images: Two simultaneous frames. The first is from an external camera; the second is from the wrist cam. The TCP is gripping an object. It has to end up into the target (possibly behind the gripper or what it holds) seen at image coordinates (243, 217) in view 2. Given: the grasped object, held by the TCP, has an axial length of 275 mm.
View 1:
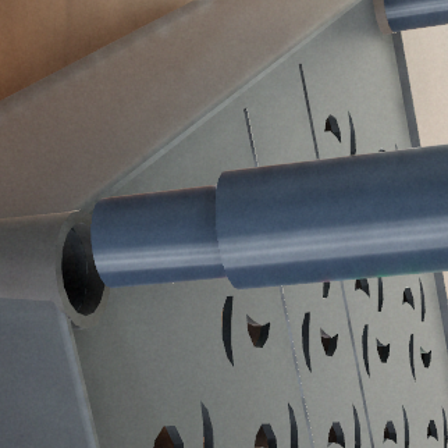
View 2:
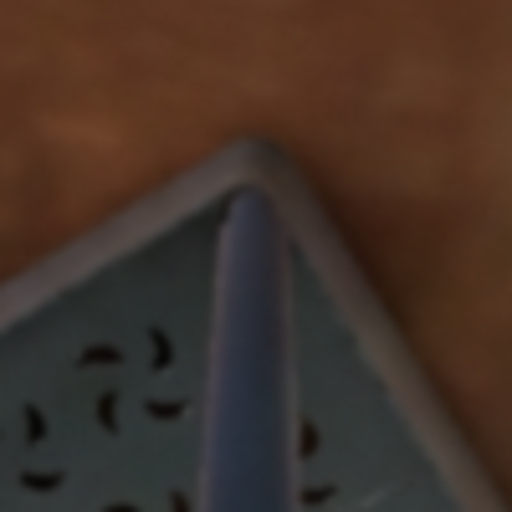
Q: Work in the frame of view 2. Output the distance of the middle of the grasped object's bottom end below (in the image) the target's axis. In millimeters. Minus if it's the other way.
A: -1.6

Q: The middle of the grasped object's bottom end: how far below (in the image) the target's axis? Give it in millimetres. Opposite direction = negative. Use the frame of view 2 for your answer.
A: -1.6

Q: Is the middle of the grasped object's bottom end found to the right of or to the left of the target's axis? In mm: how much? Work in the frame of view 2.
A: right, 3.1 mm

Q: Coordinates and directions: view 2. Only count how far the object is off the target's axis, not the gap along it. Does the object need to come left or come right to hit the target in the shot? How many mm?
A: Left, 3.1 mm

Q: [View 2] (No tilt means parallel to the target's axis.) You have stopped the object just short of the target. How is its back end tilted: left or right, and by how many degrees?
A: Right, 3°

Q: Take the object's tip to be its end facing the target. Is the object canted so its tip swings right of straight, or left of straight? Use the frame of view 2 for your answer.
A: Left

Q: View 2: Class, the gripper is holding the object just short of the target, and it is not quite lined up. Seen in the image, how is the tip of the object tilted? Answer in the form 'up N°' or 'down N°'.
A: up 6°

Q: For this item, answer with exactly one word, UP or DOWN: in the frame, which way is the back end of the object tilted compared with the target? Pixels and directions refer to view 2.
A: DOWN

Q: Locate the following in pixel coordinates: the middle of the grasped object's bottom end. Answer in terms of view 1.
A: (107,242)

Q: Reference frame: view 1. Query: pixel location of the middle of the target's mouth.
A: (83,268)

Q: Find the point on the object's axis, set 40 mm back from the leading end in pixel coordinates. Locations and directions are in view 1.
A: (398,212)

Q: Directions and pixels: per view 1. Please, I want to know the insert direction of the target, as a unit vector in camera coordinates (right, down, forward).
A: [-0.88, 0.11, 0.46]

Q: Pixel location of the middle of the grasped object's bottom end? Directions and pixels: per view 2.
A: (254,215)

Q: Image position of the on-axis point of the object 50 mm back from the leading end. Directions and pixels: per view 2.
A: (253,289)

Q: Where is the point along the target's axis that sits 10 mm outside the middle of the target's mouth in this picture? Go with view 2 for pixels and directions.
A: (240,226)

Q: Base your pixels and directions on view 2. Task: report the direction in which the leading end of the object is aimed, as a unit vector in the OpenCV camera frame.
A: [0.03, -0.43, 0.90]

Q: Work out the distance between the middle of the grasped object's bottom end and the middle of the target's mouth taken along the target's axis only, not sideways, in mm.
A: 4.5 mm

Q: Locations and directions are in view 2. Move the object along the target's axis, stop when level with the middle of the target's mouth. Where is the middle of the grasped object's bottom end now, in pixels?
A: (255,210)

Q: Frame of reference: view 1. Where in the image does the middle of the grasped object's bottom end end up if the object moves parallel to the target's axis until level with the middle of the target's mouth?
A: (79,244)

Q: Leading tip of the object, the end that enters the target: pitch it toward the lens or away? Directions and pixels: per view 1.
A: Away

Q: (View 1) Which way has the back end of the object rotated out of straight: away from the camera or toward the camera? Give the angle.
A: Away from the camera, 6°
